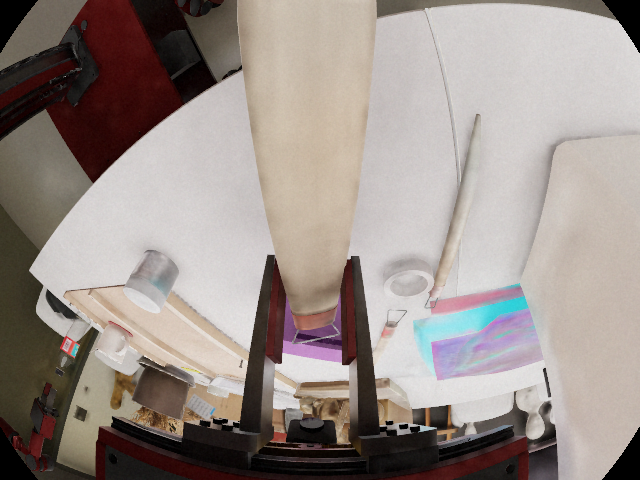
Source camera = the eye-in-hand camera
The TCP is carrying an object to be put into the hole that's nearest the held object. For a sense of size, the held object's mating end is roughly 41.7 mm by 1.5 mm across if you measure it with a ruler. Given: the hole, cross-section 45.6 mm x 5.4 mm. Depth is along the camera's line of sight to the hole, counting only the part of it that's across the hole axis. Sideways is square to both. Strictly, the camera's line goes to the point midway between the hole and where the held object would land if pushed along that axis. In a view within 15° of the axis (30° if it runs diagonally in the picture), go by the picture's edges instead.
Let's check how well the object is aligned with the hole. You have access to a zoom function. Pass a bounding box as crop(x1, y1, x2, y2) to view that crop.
crop(240, 180, 440, 380)
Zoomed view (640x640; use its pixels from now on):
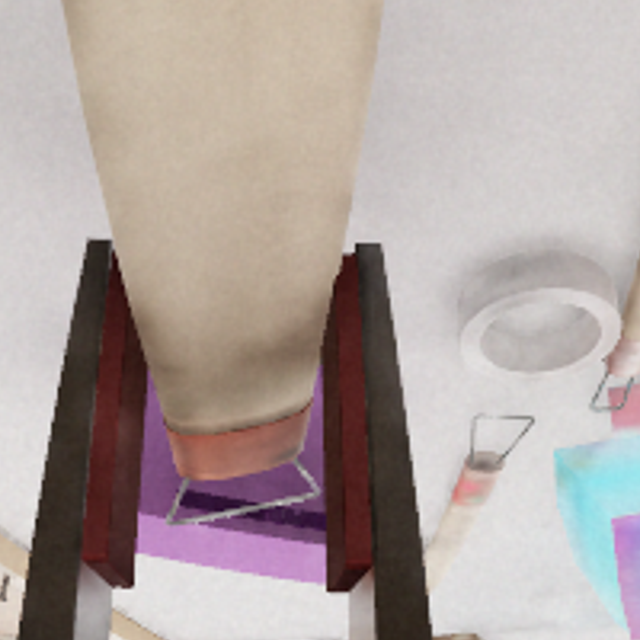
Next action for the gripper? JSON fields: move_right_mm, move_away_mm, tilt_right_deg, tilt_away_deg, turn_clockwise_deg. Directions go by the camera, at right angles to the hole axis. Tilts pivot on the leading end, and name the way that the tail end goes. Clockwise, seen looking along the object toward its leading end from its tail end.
{"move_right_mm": 3.3, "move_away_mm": 4.7, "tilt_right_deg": 5, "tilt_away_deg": 10, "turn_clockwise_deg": 20}
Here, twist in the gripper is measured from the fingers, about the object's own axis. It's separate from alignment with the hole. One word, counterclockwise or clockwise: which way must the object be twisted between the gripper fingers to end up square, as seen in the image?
clockwise
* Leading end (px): (243, 510)
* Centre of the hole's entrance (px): (256, 511)
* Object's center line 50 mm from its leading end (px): (242, 456)
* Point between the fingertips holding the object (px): (235, 291)
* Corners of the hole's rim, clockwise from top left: (176, 487), (337, 515), (336, 532), (173, 505)
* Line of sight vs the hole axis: 23°
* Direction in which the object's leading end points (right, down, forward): [-0.01, 0.58, 0.81]
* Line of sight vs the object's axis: 13°
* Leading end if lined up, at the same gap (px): (261, 500)
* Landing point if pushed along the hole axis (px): (239, 521)
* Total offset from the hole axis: 6 mm
